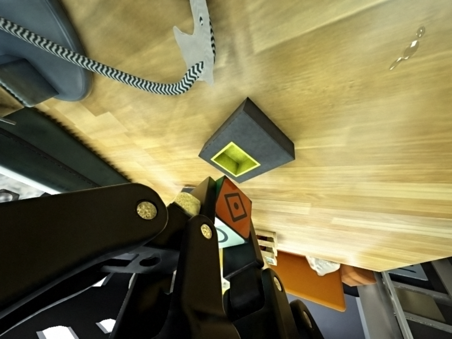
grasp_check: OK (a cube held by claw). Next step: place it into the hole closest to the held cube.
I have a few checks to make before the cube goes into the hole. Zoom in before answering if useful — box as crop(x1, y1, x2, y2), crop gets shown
crop(150, 80, 310, 240)
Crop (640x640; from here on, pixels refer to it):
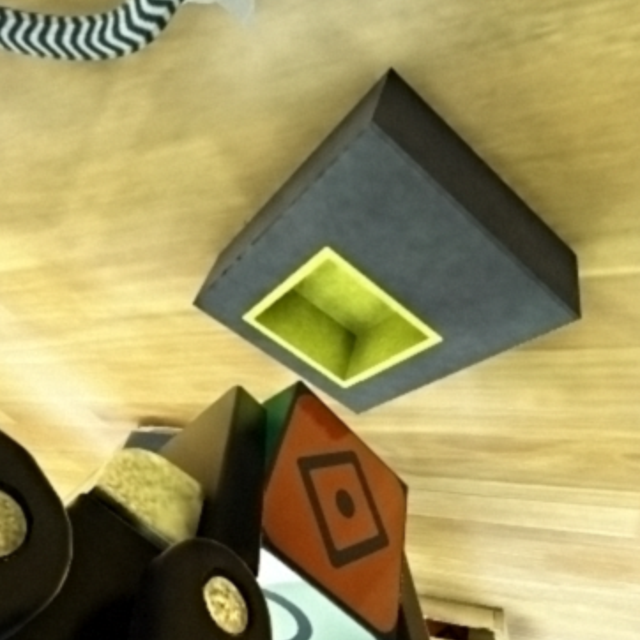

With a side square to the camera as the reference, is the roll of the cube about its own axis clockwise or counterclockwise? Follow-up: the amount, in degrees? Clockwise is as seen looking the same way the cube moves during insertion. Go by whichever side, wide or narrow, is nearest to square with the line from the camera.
36° clockwise

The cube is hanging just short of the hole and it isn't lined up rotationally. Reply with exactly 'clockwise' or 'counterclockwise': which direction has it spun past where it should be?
clockwise

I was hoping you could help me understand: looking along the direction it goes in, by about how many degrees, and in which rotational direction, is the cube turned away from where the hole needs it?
6° clockwise

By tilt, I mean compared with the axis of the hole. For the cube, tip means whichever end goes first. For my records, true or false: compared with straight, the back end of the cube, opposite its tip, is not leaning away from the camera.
True

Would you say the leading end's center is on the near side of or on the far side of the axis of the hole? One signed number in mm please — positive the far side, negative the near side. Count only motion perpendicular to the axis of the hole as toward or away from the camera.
-10.4

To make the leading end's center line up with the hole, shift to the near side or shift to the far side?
Far side
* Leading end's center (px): (296, 464)
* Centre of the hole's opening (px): (337, 328)
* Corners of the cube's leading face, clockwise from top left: (191, 445), (300, 378), (409, 485), (293, 531)
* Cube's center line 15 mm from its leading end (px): (276, 533)
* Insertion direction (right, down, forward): [0.26, -0.77, 0.59]
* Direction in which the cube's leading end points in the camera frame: [0.21, -0.58, 0.79]
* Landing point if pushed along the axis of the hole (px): (346, 300)
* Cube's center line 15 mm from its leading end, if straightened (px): (272, 543)
